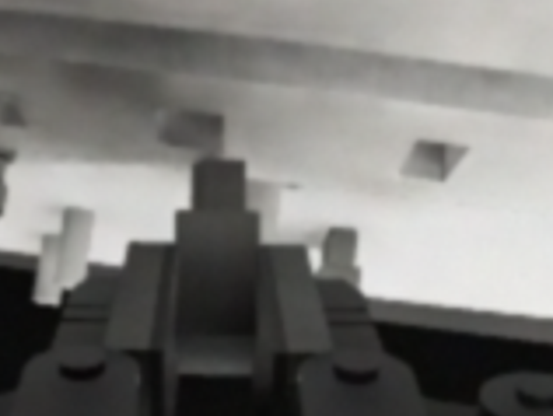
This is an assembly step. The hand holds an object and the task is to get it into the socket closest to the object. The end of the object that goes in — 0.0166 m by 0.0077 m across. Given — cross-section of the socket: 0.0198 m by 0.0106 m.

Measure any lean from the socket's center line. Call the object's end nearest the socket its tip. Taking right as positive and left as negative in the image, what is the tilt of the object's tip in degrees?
-6°

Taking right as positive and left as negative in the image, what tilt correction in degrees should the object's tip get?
6°

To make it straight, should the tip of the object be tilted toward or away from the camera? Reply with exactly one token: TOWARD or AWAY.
TOWARD

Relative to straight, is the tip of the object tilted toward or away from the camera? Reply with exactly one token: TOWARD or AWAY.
AWAY

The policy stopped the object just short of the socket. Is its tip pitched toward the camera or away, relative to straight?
Its tip is pitched away from the camera.

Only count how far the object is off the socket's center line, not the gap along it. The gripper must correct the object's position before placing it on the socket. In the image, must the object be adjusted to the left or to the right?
To the left

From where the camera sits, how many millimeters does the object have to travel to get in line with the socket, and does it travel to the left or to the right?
5 mm, to the left

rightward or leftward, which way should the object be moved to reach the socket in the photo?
leftward
